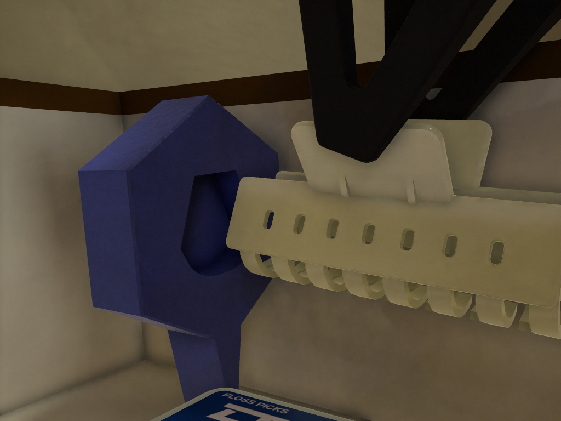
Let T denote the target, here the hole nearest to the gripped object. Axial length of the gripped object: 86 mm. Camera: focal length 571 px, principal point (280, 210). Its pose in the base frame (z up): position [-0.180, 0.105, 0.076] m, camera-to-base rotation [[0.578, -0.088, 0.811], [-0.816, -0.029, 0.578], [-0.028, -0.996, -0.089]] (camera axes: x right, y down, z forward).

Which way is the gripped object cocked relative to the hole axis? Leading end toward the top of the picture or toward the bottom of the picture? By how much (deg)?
up, 4 degrees

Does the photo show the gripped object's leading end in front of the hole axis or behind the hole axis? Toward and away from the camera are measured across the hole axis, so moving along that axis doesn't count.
behind

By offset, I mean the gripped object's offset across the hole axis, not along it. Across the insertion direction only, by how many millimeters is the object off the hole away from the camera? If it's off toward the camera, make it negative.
+4.2 mm

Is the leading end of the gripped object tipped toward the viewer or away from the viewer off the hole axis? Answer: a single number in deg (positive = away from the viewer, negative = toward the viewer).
-1

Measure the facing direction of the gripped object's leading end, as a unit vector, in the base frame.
[0.00, 1.00, 0.08]

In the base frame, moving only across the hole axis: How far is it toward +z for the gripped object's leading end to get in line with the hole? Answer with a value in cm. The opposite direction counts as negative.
-0.06

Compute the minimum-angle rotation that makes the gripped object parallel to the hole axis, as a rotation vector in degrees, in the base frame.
[-4, 0, 0]

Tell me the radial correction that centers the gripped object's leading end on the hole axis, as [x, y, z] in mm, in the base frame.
[-4.3, 0.0, -0.6]
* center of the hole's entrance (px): (220, 223)
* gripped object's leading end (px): (259, 221)
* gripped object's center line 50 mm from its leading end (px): (415, 244)
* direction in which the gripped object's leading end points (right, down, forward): [-0.82, -0.10, 0.57]
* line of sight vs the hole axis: 49 degrees
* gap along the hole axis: 1.21 cm
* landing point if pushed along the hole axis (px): (229, 219)
